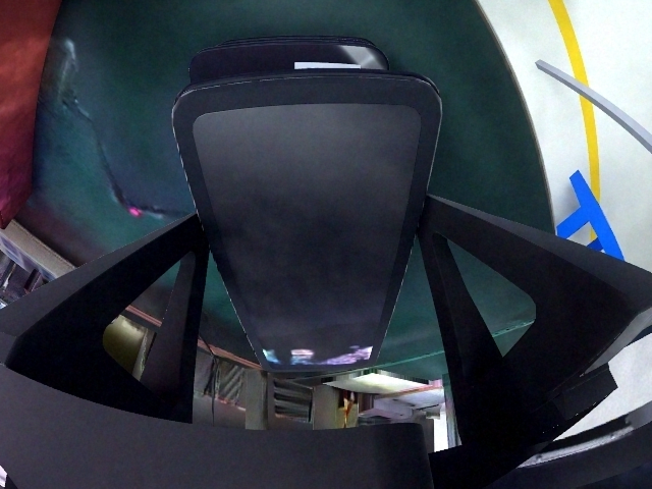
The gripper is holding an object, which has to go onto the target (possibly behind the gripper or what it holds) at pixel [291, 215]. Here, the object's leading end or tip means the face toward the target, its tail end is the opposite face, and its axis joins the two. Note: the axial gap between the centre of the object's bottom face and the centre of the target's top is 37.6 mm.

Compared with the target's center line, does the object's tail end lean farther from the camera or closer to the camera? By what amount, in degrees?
8° closer
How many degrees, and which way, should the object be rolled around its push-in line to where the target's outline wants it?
2° clockwise.
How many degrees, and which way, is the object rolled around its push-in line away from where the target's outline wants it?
2° counterclockwise.
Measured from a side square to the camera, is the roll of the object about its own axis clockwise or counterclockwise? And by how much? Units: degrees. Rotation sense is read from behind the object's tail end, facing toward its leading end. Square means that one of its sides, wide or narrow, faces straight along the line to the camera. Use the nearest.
1° counterclockwise
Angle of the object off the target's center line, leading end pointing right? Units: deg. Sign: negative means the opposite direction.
-6
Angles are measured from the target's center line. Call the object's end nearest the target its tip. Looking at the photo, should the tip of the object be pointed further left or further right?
It should be pointed further right.
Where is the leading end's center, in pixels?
(314, 282)
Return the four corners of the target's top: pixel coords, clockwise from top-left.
(183, 52), (394, 46), (351, 301), (249, 293)
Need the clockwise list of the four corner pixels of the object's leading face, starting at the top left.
(169, 86), (443, 75), (375, 358), (262, 363)
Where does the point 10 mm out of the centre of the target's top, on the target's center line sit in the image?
(288, 229)
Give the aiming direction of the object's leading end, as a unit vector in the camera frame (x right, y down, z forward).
[-0.06, -0.68, 0.73]
